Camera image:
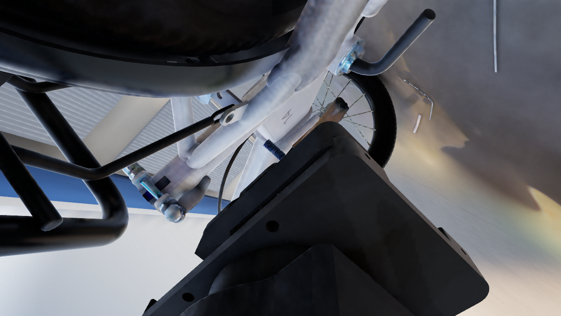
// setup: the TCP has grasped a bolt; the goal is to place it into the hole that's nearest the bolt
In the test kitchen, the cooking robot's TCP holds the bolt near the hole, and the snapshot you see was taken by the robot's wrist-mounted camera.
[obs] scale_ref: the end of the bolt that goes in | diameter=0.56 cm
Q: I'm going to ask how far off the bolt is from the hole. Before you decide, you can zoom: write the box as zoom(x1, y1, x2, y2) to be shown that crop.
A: zoom(200, 70, 300, 170)
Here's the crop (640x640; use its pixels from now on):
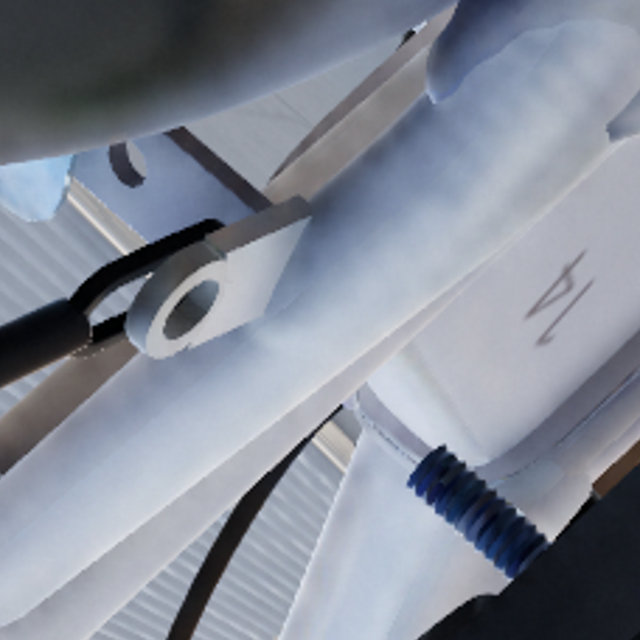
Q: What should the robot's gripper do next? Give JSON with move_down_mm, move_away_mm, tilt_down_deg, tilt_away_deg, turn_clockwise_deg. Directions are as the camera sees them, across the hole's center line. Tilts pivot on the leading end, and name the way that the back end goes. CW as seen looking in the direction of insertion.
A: {"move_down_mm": 4.3, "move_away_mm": -6.7, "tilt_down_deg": 1, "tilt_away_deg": -1, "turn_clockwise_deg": 0}
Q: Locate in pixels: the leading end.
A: (426, 466)
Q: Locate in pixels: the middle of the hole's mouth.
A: (191, 309)
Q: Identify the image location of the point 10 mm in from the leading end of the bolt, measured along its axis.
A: (501, 535)
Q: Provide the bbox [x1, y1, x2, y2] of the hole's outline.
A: [163, 280, 218, 338]
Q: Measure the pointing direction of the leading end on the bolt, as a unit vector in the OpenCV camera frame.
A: [-0.73, -0.66, 0.18]
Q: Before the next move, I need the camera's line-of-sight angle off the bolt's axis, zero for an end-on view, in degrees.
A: 76 degrees
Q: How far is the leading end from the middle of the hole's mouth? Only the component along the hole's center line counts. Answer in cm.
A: 2.58 cm
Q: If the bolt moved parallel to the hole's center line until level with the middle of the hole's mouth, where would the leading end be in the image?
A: (240, 295)
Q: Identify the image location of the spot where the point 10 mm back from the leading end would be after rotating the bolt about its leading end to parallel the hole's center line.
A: (500, 535)
